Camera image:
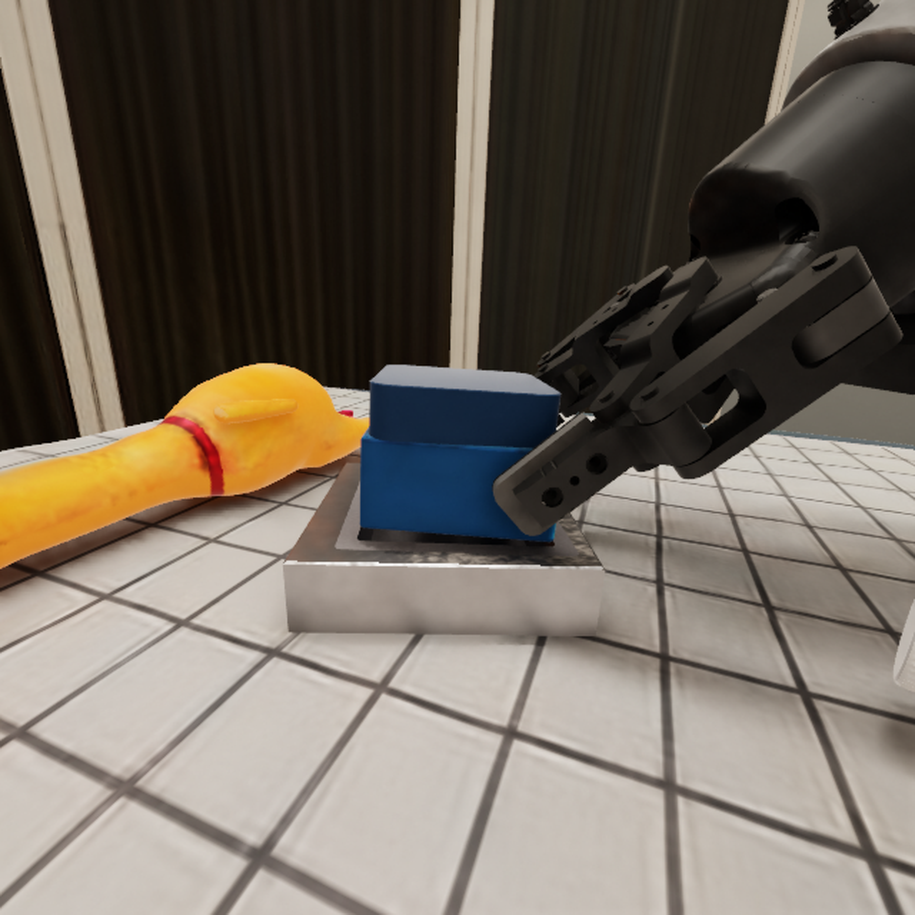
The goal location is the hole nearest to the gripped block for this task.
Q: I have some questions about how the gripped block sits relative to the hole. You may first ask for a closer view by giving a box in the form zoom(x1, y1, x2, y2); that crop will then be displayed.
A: zoom(280, 240, 710, 670)
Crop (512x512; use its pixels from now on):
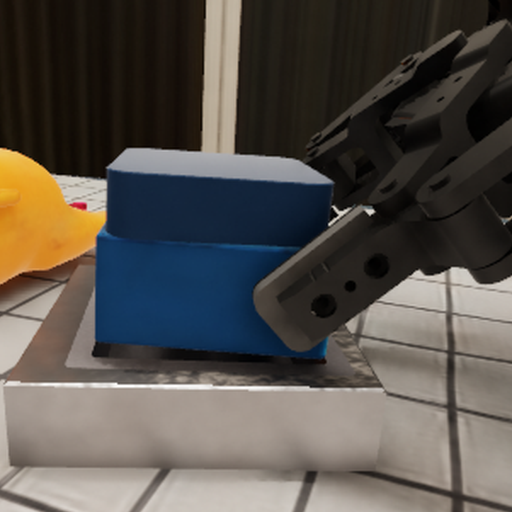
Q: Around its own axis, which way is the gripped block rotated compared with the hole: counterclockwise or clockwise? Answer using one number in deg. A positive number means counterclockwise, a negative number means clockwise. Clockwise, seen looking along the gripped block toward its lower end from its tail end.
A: -2.0
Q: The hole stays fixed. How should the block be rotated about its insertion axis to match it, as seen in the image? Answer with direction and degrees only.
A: counterclockwise 2.0 degrees
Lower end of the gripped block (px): (207, 310)
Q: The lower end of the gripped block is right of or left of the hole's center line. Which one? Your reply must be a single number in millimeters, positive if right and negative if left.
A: 1.0
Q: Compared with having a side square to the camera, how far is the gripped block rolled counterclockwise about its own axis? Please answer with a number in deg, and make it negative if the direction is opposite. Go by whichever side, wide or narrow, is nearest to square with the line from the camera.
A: 0.8
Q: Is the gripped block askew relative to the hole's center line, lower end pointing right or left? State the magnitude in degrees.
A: Left, 1.9°
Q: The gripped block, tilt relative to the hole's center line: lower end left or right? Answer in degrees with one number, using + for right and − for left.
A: -1.9
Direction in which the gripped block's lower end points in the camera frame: [-0.07, 0.96, 0.28]
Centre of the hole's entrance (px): (204, 315)
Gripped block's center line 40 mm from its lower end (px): (216, 192)
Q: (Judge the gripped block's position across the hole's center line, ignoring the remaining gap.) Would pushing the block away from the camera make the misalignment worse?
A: No
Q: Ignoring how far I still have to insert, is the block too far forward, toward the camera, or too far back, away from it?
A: It's too far forward.
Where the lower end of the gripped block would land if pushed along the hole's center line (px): (207, 323)
